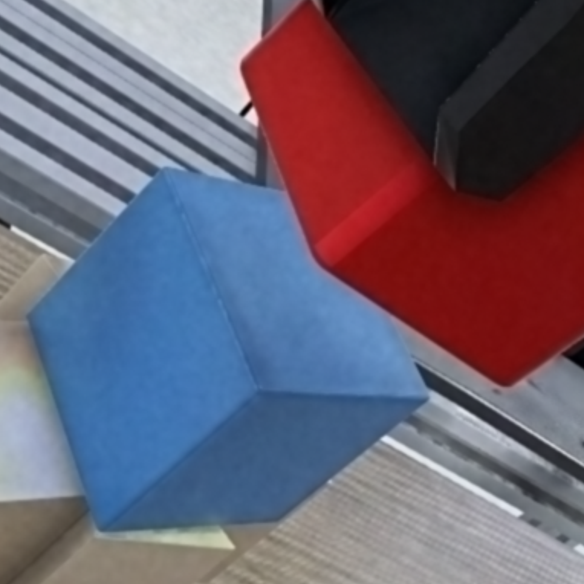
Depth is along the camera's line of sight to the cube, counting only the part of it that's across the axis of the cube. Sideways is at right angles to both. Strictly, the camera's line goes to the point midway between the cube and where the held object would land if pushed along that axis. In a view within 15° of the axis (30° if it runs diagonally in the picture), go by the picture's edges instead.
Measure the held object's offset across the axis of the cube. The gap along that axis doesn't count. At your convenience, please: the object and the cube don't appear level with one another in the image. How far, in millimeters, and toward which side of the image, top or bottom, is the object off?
Toward the bottom, 0.8 mm

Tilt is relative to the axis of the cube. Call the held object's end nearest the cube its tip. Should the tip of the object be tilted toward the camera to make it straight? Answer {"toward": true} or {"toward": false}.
{"toward": true}

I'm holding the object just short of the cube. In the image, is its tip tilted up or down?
Up

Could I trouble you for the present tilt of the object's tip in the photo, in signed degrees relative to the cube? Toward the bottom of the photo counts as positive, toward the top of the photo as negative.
-3°

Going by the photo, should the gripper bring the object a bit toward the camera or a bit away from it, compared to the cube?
A bit away from the camera, 12.7 mm.
